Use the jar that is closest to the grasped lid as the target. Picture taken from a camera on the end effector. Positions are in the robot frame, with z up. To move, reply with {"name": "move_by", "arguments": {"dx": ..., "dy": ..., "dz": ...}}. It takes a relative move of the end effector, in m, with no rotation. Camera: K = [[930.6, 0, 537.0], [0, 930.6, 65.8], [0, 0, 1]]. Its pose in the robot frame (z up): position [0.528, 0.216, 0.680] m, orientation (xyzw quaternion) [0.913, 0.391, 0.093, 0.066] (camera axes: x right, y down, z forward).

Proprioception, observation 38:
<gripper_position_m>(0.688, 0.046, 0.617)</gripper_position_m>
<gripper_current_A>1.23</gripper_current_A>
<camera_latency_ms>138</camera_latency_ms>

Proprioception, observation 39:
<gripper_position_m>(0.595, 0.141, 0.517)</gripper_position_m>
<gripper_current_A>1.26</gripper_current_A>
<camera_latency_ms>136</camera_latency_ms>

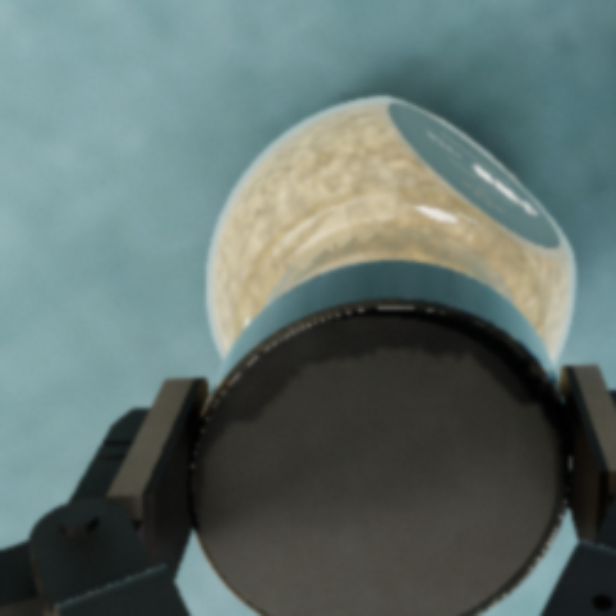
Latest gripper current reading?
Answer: 1.26 A
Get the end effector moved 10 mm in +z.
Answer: {"name": "move_by", "arguments": {"dx": 0.000, "dy": 0.000, "dz": 0.010}}
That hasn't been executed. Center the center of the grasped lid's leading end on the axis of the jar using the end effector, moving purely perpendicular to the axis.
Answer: {"name": "move_by", "arguments": {"dx": 0.004, "dy": -0.005, "dz": 0.000}}
